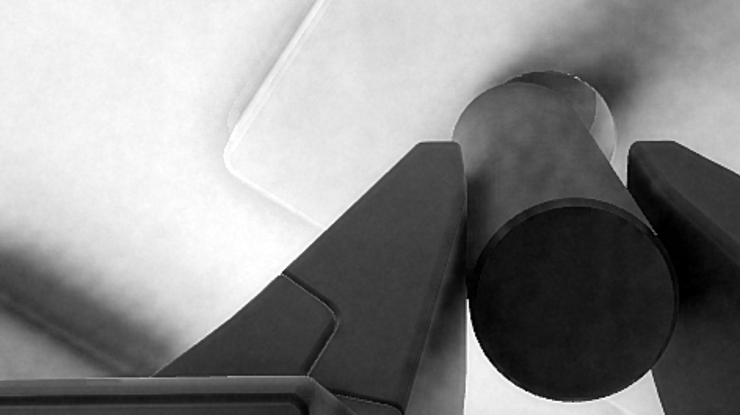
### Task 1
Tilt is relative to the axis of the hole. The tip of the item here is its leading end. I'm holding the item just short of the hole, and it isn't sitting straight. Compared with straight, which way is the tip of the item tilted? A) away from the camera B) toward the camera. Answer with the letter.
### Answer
A

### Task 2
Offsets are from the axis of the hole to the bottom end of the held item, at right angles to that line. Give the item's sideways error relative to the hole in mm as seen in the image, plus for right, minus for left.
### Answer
-3.3 mm

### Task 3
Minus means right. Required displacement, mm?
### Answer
-3.3 mm
